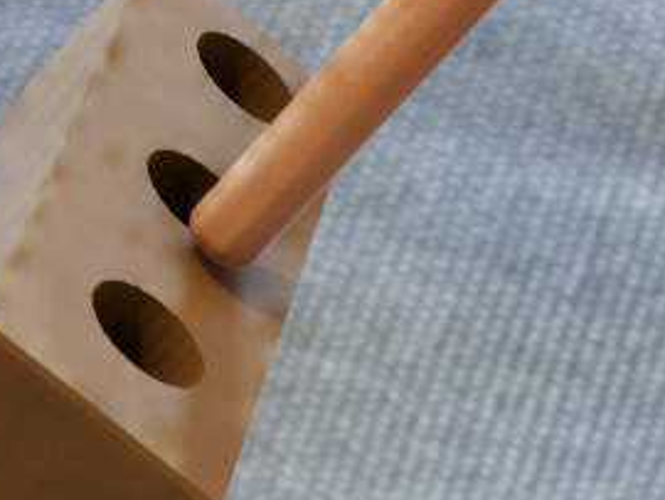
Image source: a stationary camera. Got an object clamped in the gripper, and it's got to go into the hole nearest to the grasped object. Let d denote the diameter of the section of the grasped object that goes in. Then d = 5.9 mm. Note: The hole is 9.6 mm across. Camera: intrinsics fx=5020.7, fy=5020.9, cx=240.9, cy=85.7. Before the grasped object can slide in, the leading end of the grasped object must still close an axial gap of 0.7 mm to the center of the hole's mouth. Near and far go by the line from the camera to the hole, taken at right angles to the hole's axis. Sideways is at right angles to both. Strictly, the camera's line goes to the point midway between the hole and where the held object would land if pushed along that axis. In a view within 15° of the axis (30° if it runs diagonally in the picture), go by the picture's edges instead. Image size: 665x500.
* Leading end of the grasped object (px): (209, 251)
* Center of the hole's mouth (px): (200, 199)
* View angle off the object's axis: 80°
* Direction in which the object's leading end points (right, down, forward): [-0.67, 0.73, 0.15]
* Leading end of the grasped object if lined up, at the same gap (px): (206, 193)
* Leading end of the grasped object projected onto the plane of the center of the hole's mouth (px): (203, 258)

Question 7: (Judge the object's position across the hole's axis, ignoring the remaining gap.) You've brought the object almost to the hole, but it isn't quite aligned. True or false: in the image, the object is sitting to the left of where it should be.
False

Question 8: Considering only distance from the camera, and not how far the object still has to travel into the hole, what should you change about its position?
Move it farther from the camera

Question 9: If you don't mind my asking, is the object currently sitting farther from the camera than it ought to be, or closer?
closer

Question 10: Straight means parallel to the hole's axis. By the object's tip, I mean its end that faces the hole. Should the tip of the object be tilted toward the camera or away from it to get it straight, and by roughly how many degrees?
Away from the camera, 16°

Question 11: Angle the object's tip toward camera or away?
away
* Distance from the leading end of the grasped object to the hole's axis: 7.2 mm
